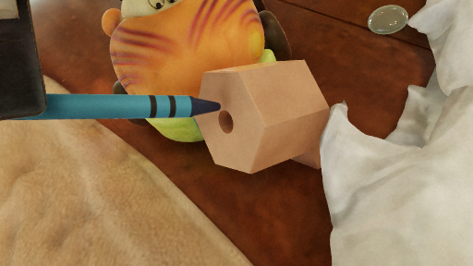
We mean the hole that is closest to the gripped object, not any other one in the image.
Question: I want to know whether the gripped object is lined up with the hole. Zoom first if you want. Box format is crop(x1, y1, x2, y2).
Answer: crop(120, 50, 240, 170)
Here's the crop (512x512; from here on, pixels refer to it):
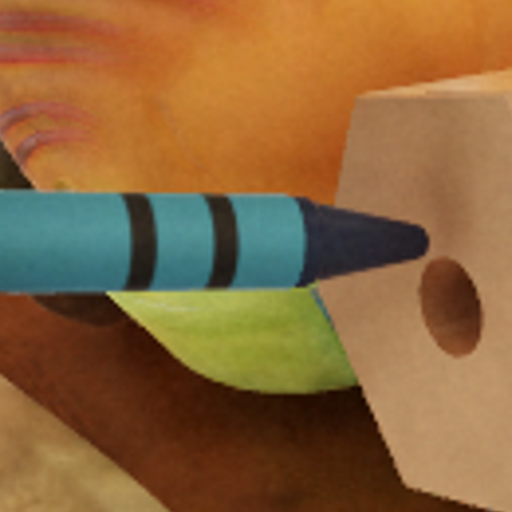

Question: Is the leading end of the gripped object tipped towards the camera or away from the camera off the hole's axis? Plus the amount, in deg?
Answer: towards, 9°

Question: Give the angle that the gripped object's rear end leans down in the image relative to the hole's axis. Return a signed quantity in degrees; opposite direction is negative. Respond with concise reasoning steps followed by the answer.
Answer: Leading end at (425, 242)
30 mm back along its center line: (71, 242)
If it were straight, that would be at (105, 318)
The difference has a component of 84.7 px up in the image
At about 13.34 px/mm, that's 84.7 / 13.34 = 6.3 mm
Its rear end leans asin(6.3 / 30) = 12° that way, so its leading end points down in the image
Answer: -12

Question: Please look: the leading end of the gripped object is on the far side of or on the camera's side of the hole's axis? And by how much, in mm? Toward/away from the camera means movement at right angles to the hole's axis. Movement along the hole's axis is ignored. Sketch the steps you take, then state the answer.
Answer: Leading end at (425, 242), hole at (450, 307)
Gap along the axis ≈ 2.2 mm
Pushed straight in, it lands at (446, 237)
Its miss has a component of 13.1 px towards the camera
Scale that way ≈ 6.81 px/mm
Offset = 13.1 / 6.81 = 1.9 mm
Answer: camera's side, 1.9 mm

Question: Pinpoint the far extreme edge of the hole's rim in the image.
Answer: (421, 313)

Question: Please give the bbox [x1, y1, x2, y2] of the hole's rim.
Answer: [419, 256, 482, 357]

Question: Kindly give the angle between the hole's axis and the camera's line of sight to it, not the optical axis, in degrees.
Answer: 54°

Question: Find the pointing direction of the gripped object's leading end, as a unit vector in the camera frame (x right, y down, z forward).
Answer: [0.88, -0.03, 0.47]

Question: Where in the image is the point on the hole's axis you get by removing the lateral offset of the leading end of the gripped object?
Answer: (430, 312)

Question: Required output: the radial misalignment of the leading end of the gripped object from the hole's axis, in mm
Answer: 6.3 mm
